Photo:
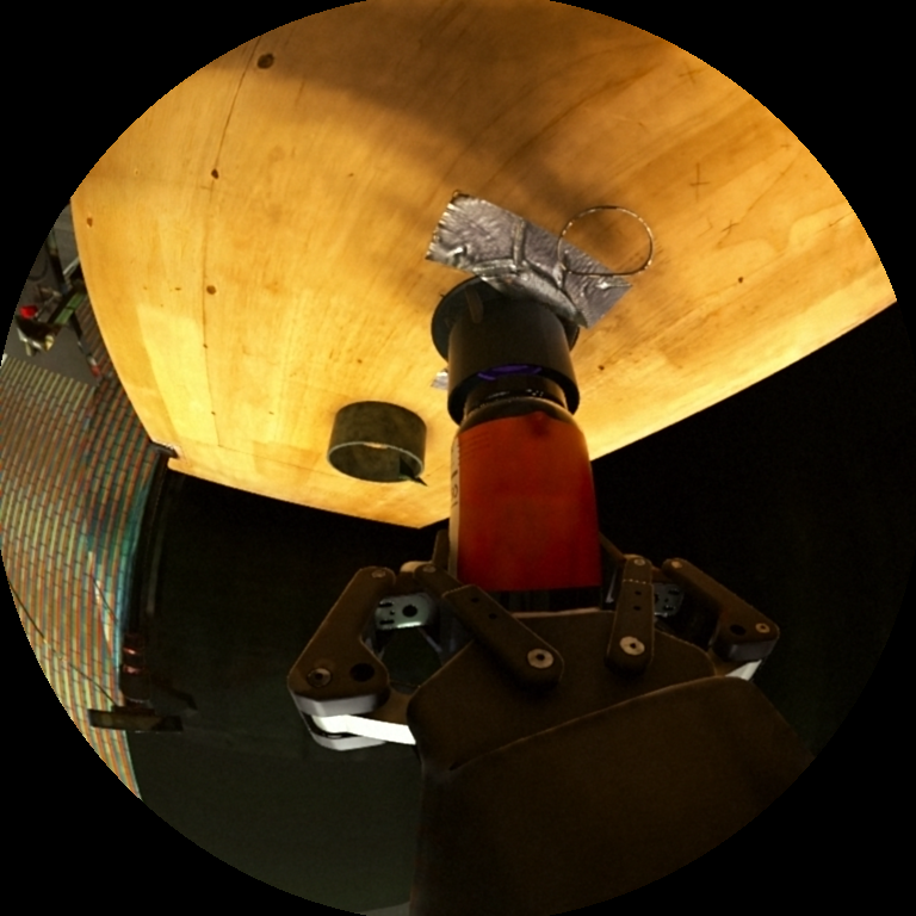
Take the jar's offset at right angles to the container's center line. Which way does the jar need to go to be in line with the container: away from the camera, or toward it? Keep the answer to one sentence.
It needs to go away from the camera.

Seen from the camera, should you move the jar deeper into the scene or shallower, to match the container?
Deeper
